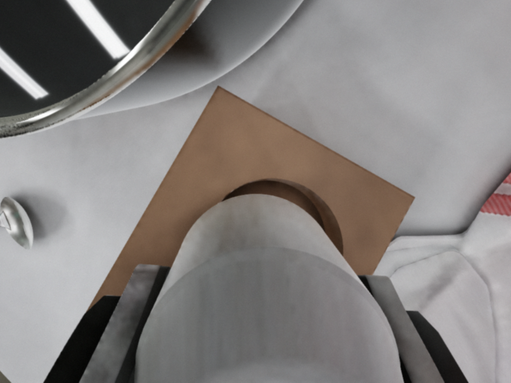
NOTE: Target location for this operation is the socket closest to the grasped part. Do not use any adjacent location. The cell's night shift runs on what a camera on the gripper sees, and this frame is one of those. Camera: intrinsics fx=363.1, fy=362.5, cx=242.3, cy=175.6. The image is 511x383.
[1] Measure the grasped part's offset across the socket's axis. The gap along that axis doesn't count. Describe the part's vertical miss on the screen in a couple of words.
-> Too far down

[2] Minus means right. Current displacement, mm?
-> 6 mm

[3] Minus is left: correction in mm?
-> 6 mm

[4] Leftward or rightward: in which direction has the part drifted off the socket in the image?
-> Leftward

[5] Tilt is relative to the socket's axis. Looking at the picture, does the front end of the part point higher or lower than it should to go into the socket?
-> higher

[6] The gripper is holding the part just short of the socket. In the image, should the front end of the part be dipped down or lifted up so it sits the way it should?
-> down
